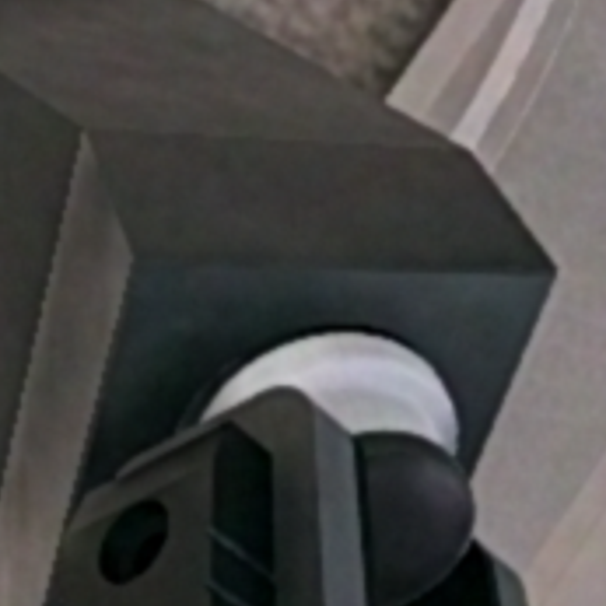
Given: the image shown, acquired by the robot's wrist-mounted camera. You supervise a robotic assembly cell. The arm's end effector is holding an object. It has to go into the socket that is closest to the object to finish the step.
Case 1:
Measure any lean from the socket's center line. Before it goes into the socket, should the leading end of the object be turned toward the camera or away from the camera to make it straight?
toward
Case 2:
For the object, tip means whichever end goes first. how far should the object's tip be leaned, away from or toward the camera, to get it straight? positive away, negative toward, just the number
-4°
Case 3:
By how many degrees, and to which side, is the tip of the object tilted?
2° to the right
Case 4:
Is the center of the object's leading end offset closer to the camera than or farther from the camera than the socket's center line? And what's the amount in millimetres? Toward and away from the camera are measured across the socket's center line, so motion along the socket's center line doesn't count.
4.3 mm closer
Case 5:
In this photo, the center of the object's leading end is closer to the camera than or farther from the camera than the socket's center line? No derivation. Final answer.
closer
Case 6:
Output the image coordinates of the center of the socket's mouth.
(306, 434)
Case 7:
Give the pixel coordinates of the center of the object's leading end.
(318, 433)
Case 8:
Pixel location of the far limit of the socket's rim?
(344, 517)
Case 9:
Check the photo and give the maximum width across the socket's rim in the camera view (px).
282
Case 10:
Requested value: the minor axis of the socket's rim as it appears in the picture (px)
192
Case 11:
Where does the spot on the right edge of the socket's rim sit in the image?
(433, 374)
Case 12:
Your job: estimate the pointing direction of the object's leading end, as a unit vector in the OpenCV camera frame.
[-0.22, -0.49, 0.84]
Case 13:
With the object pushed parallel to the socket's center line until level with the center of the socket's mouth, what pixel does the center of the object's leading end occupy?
(303, 400)
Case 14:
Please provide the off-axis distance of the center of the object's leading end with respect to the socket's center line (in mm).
4.4
